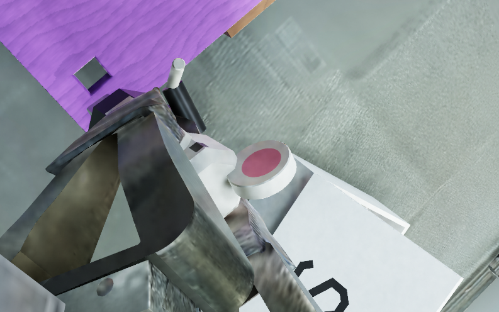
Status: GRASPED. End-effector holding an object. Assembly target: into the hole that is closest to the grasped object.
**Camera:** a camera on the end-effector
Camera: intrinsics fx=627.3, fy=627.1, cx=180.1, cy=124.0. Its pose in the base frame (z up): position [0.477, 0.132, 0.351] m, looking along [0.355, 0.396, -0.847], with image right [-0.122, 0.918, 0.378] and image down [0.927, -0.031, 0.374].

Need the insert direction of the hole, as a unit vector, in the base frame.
[0.00, 0.00, -1.00]

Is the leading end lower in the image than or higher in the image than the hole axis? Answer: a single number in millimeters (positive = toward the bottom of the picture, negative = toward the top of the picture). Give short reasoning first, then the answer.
Leading end at (99, 108), hole at (93, 75)
Gap along the axis ≈ 24.0 mm
Pushed straight in, it lands at (84, 88)
Its miss has a component of 10.9 px toward the bottom of the picture
Scale that way ≈ 2.29 px/mm
Offset = 10.9 / 2.29 = 4.8 mm
Final answer: 4.8

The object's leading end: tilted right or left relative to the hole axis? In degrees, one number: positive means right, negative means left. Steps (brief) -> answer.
Leading end at (99, 108)
50 mm back along its center line: (156, 149)
If it were straight, that would be at (142, 165)
The difference has a component of 14.6 px right
At about 3.07 px/mm, that's 14.6 / 3.07 = 4.8 mm
Its back end leans asin(4.8 / 50) = 6° that way, so its leading end points left
Final answer: -6

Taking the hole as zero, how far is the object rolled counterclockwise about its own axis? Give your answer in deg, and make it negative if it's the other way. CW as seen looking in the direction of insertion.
-8

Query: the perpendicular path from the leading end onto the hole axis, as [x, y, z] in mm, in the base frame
[-5.3, 3.4, 0.0]

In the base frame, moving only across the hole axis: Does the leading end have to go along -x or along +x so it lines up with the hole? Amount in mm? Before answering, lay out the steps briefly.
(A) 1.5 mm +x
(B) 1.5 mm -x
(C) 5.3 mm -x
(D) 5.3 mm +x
Move right ≈ 4.0 mm, along [-0.13, 0.99, 0.00]
Move toward the bottom of the picture ≈ -4.8 mm, along [0.99, 0.13, 0.00]
x: 4.0 × -0.13 + -4.8 × 0.99 = -5.3 mm
Final answer: C

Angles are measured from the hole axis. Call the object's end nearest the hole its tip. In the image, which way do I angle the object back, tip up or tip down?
Tip up

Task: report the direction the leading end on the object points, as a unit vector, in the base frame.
[0.10, -0.08, -0.99]

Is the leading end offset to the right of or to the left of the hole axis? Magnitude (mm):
4.0 mm left

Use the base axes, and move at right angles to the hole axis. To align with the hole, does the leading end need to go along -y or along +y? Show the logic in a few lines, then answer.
Move right ≈ 4.0 mm, along [-0.13, 0.99, 0.00]
Move toward the bottom of the picture ≈ -4.8 mm, along [0.99, 0.13, 0.00]
y: 4.0 × 0.99 + -4.8 × 0.13 = 3.3 mm
Final answer: +y
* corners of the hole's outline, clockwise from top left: (73, 75), (95, 56), (112, 76), (90, 94)
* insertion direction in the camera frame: [-0.38, -0.37, 0.85]
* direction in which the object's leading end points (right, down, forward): [-0.46, -0.28, 0.84]
